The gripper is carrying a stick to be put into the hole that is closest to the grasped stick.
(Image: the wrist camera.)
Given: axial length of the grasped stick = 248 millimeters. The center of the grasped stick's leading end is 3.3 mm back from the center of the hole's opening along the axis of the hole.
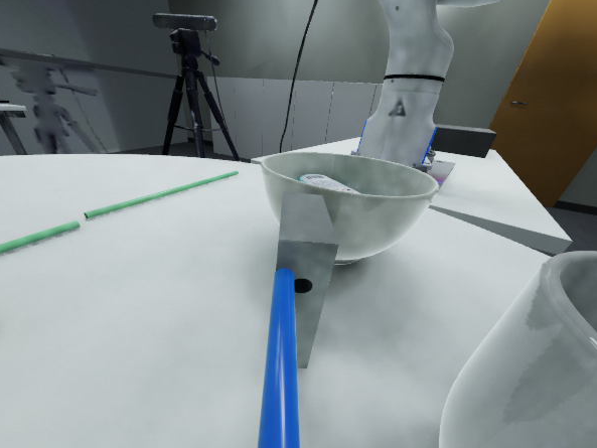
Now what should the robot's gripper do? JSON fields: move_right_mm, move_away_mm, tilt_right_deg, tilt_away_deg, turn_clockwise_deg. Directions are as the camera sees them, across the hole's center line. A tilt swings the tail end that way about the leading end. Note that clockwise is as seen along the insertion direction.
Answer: {"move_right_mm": 7.3, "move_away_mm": 8.9, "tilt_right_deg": 0, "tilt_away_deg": 3, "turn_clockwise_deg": 0}

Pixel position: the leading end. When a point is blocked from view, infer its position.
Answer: [283, 275]

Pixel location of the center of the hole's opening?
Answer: [301, 286]

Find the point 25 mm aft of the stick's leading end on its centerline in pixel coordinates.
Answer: [281, 328]

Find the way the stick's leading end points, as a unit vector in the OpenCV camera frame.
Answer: [0.02, -0.45, 0.89]

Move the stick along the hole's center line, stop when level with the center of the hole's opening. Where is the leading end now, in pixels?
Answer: [283, 270]
